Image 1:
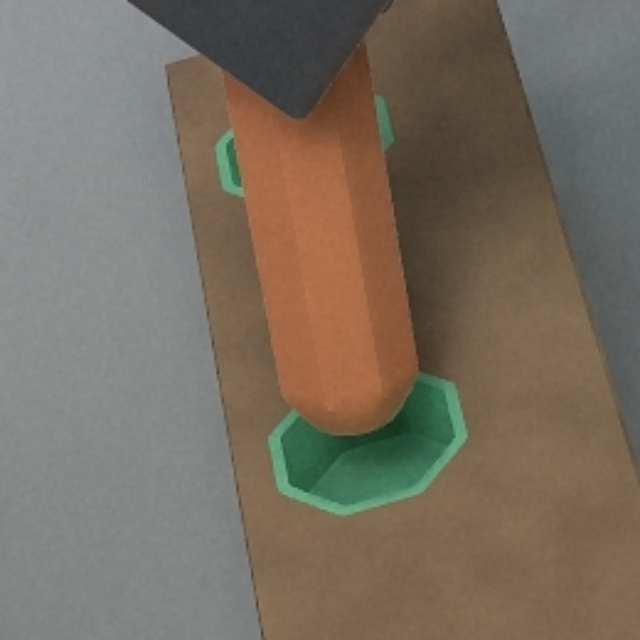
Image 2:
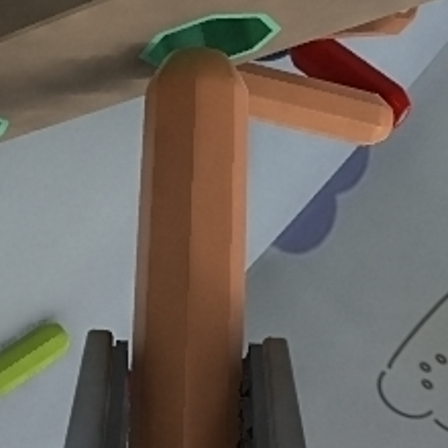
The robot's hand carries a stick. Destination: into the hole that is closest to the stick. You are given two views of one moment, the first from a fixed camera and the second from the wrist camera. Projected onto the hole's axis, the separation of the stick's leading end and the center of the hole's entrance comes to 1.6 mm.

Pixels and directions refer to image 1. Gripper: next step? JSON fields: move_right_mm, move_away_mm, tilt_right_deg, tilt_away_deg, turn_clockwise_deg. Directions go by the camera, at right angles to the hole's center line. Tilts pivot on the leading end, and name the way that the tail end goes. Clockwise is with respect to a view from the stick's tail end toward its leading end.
{"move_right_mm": 0.4, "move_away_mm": -3.1, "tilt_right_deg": -8, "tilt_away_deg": -12, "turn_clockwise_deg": 0}
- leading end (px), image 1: (355, 413)
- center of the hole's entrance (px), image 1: (367, 437)
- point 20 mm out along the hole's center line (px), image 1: (327, 323)
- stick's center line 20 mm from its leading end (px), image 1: (331, 275)
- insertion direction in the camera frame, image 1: [0.19, 0.71, 0.67]
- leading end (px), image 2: (198, 57)
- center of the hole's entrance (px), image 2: (210, 42)
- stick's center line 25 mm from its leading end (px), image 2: (193, 193)
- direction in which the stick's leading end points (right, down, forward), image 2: [0.03, -0.94, 0.35]
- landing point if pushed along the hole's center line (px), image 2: (196, 48)
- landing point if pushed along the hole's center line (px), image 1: (358, 422)
